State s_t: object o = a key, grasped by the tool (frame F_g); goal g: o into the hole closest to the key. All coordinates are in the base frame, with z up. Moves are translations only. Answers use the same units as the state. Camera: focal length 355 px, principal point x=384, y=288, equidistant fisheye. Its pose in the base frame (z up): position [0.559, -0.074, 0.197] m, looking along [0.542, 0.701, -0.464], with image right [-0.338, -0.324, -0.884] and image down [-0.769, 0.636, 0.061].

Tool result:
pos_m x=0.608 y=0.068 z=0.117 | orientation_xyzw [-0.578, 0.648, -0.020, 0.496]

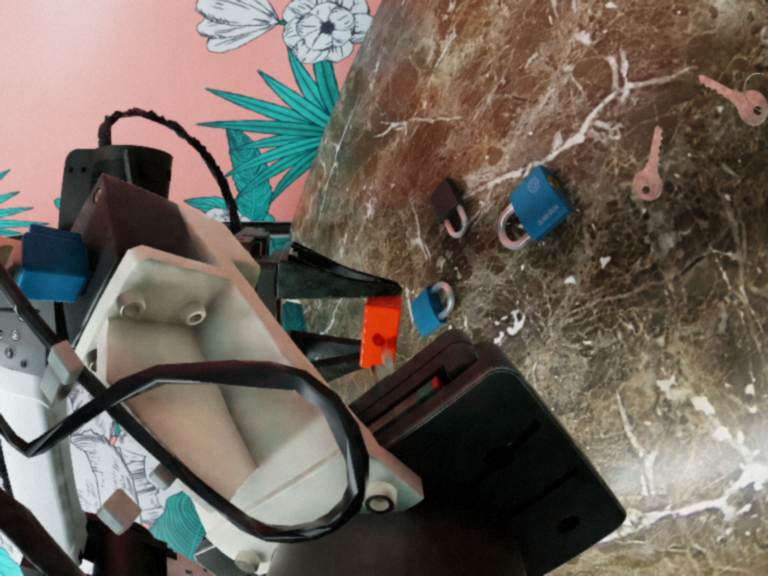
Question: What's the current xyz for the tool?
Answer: x=0.608 y=0.068 z=0.117

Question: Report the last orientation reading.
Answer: [-0.578, 0.648, -0.020, 0.496]

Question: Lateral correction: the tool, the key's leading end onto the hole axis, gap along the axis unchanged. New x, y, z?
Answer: x=0.612 y=0.066 z=0.120
